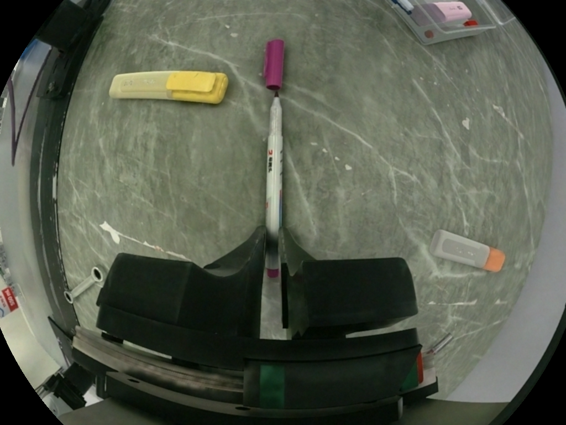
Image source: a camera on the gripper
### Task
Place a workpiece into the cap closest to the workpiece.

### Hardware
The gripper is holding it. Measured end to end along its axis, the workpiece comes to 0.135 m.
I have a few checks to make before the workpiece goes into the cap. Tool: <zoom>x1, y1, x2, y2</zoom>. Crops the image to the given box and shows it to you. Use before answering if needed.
<zoom>230, 60, 330, 160</zoom>
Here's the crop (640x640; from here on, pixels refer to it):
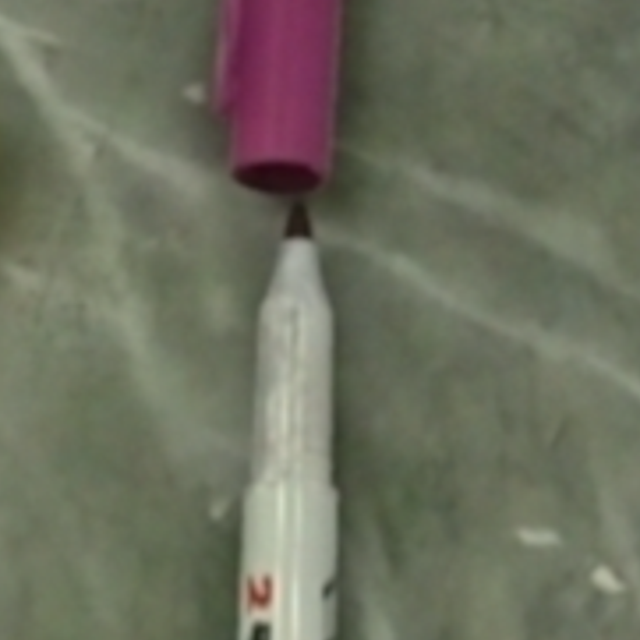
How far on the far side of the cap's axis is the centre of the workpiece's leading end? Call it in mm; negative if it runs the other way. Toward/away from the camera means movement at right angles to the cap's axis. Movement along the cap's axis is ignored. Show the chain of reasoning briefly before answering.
Leading end at (299, 203), cap at (279, 178)
Gap along the axis ≈ 1.4 mm
Pushed straight in, it lands at (299, 193)
Its miss has a component of 14.6 px farther from the camera
Scale that way ≈ 3.29 px/mm
Offset = 14.6 / 3.29 = 4.4 mm
Answer: 4.4
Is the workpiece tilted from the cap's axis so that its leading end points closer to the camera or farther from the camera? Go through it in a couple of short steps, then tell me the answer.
If it were straight, the workpiece would be seen about 68° from end-on
It's seen about 64° from end-on
Its back end leans 68 - 64 = 4° closer to the camera, so its leading end points farther from the camera
Answer: Farther
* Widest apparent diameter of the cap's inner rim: 84 px
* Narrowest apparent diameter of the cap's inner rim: 31 px
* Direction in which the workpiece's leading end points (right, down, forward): [0.02, -0.99, -0.12]
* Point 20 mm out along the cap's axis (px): (270, 342)
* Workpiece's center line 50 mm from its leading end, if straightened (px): (279, 627)
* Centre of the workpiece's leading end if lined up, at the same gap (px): (278, 188)
